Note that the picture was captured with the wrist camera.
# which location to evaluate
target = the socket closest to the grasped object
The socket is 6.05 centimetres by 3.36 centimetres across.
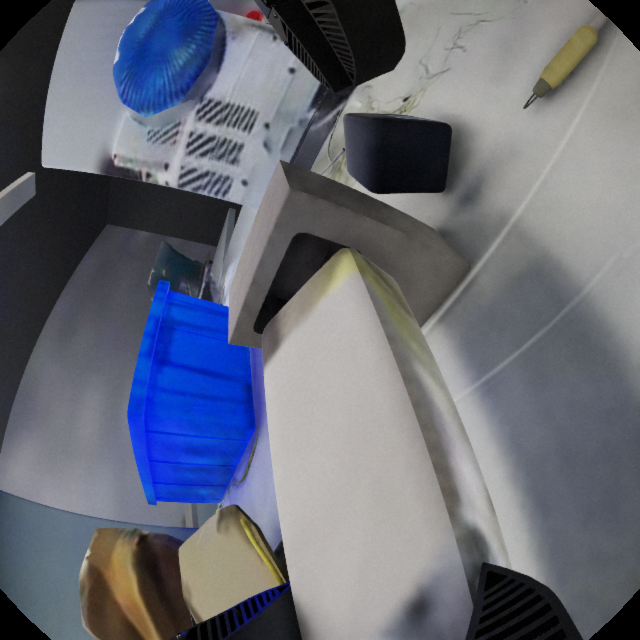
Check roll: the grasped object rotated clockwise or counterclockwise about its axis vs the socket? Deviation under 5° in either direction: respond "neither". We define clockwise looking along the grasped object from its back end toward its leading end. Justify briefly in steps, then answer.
Across its leading end, its midline runs from [288, 335] to [367, 261]
Matched to the socket, that would run from [300, 338] to [355, 255]
So it's rolled about 15° clockwise
=> clockwise
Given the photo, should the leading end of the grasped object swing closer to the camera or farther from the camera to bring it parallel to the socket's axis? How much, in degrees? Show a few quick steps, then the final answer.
Leading end at [324, 301]
50 mm back along its center line: [352, 407]
If it were straight, that would be at [358, 404]
The difference has a component of 1.7 px farther from the camera
At about 1.22 px/mm, that's 1.7 / 1.22 = 1.4 mm
Its back end leans asin(1.4 / 50) = 2° that way, so its leading end points closer to the camera
=> 2° farther
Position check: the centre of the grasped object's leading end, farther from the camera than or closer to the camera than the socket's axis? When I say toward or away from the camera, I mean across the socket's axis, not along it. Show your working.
Leading end at [324, 301], socket at [303, 295]
Gap along the axis ≈ 10.2 mm
Pushed straight in, it lands at [319, 287]
Its miss has a component of 3.2 px closer to the camera
Scale that way ≈ 1.62 px/mm
Offset = 3.2 / 1.62 = 2.0 mm
=> closer
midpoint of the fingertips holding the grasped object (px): [404, 589]
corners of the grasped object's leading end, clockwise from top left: [341, 243], [390, 277], [312, 344], [262, 325]
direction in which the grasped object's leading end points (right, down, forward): [-0.17, -0.74, 0.65]
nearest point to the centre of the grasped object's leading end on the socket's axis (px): [307, 310]
